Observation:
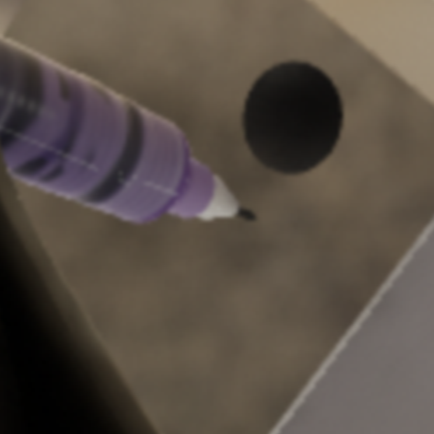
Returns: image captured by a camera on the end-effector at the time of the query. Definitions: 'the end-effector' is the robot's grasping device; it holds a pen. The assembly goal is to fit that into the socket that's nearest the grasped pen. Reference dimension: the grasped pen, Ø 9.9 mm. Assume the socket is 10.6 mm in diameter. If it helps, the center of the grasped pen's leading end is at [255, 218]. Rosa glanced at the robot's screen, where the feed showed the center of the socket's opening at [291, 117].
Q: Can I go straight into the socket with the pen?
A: Not yet. Swing the pen's back end 11° toward the bottom of the picture and 8° nearer to the camera, pivoting on its leading end. Move the pen 9.7 mm toward the top of the picture and 1.0 mm nearer to the camera. Then push it straight in.
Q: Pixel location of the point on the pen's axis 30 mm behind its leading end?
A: [30, 117]
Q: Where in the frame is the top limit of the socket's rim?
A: [299, 61]
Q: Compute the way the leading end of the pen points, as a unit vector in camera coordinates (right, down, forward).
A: [0.72, 0.36, 0.60]
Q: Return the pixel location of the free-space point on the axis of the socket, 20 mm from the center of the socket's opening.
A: [169, 92]
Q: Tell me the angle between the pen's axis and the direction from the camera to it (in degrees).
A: 40°
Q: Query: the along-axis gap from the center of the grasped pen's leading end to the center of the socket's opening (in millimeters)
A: 2.3 mm
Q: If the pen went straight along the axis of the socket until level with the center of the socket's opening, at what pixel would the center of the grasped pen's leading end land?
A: [268, 220]
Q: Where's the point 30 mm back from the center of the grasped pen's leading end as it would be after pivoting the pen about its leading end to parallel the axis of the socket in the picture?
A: [52, 195]
